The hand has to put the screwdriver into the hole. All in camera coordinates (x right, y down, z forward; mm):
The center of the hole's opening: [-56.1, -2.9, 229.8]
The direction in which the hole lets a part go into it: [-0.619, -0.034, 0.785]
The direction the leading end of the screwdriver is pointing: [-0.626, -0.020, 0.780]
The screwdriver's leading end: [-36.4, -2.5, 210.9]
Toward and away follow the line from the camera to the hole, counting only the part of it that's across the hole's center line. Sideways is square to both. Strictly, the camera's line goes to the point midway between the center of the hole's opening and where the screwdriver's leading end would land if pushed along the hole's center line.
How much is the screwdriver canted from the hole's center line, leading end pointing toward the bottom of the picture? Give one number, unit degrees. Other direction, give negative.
1

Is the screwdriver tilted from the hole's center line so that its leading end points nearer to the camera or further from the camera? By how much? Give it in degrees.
0°

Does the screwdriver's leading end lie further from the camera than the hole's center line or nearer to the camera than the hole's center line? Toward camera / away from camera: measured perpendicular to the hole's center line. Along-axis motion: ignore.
Further

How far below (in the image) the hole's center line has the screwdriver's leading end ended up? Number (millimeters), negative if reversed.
-0.6
